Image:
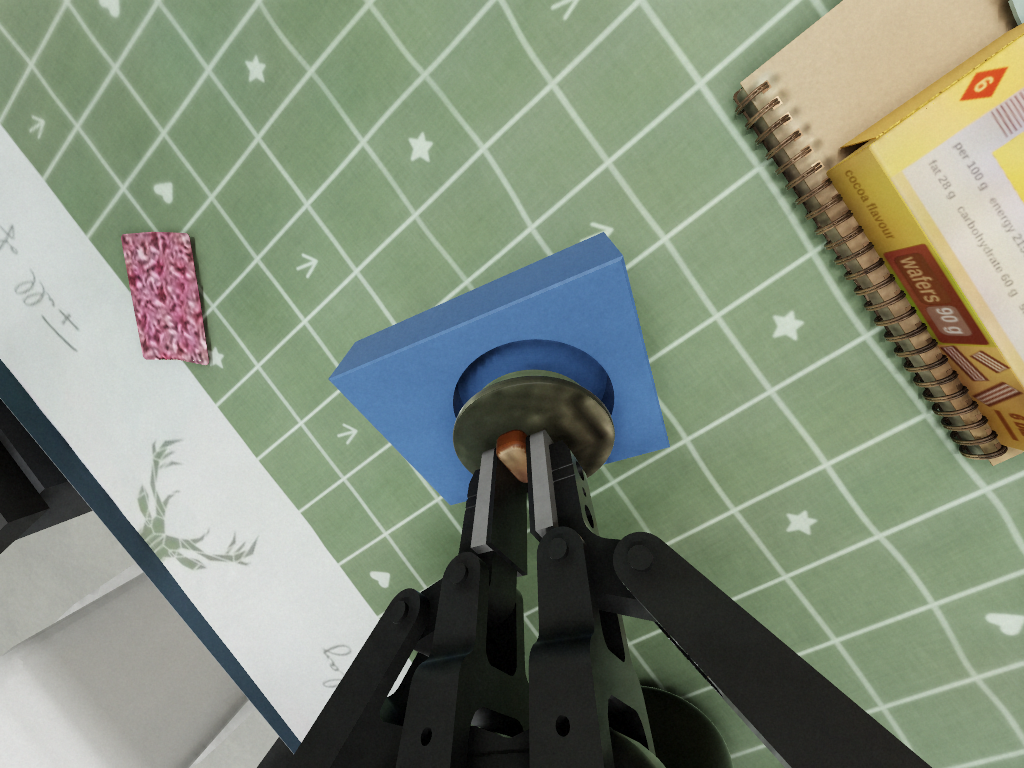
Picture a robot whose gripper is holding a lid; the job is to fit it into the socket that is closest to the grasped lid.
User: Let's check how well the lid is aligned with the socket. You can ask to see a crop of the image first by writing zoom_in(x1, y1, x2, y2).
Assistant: zoom_in(300, 220, 640, 560)
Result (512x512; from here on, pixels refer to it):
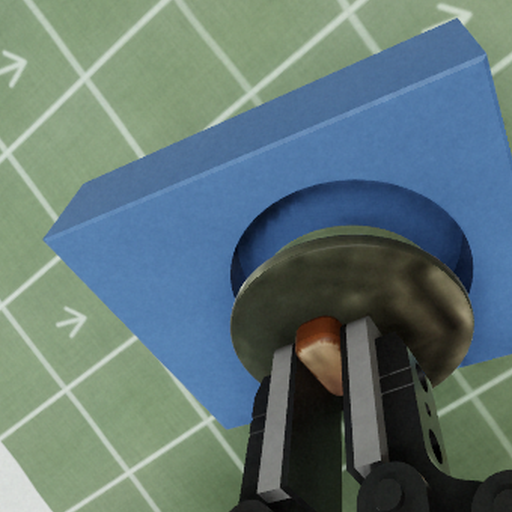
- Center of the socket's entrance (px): (351, 284)
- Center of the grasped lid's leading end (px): (349, 299)
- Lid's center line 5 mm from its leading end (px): (350, 313)
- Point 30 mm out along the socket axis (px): (356, 377)
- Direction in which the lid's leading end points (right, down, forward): [0.02, -0.61, 0.79]
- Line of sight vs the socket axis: 41.8°
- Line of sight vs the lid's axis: 43.5°
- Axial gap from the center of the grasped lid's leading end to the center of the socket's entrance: 1.4 mm
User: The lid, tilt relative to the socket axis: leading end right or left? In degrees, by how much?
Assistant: 0.5° right
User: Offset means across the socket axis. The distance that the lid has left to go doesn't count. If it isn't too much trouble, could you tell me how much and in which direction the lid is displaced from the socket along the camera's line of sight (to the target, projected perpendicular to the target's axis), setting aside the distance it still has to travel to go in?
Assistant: 4.1 mm away from the camera
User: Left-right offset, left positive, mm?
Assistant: 0.7 mm
